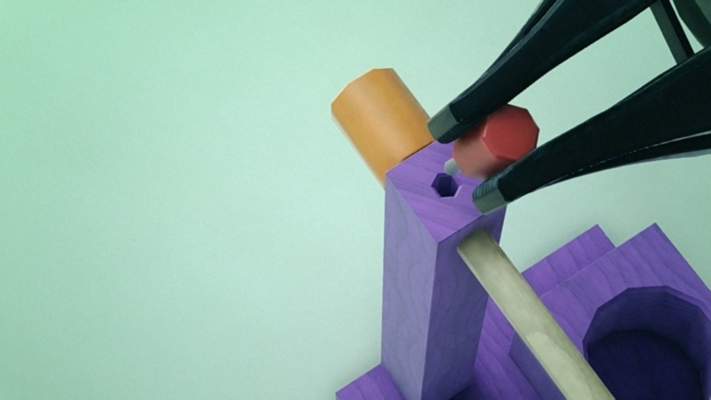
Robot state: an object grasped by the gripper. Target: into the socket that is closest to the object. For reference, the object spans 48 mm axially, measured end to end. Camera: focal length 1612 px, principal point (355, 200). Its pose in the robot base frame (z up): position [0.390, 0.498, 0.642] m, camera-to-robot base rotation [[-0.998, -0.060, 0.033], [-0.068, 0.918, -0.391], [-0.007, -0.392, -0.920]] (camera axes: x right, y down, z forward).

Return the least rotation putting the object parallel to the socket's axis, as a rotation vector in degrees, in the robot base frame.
[13, 15, 0]

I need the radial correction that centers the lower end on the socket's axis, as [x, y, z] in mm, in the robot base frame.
[0.0, 0.2, 0.0]

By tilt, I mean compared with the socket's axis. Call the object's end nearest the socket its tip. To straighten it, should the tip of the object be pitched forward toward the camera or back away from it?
The tip should be pitched forward toward the camera.

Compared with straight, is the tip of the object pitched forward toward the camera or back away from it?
The tip is pitched back away from the camera.

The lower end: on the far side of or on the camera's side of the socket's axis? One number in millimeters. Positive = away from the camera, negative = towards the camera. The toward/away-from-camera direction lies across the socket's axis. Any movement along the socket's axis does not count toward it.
0

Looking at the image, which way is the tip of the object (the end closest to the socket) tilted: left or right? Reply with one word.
left
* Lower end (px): (448, 169)
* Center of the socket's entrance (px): (446, 185)
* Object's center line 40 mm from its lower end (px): (500, 139)
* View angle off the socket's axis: 24°
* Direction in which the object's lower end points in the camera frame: [-0.24, 0.15, 0.96]
